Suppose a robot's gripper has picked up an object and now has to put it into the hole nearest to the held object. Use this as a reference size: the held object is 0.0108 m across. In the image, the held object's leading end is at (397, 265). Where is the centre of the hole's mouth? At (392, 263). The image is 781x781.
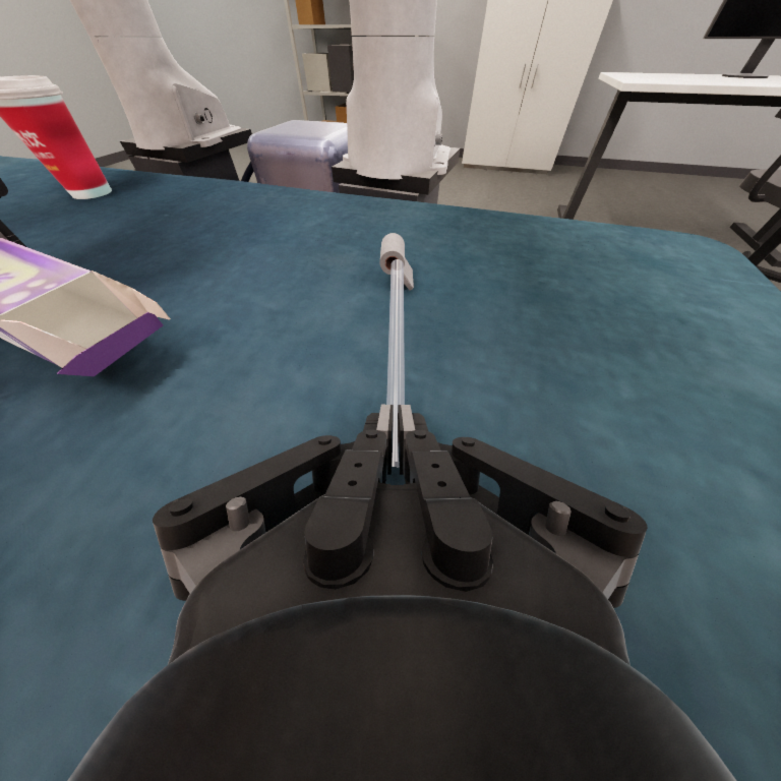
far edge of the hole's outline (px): (392, 269)
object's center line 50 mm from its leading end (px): (396, 302)
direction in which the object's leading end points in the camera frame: [0.02, -0.84, 0.55]
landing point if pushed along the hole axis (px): (397, 263)
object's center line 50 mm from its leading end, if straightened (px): (396, 297)

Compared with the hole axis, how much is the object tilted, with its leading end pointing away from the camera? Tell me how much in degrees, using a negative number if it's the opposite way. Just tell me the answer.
-5

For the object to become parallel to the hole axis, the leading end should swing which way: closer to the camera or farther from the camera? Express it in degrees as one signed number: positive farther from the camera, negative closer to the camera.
5
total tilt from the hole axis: 5°
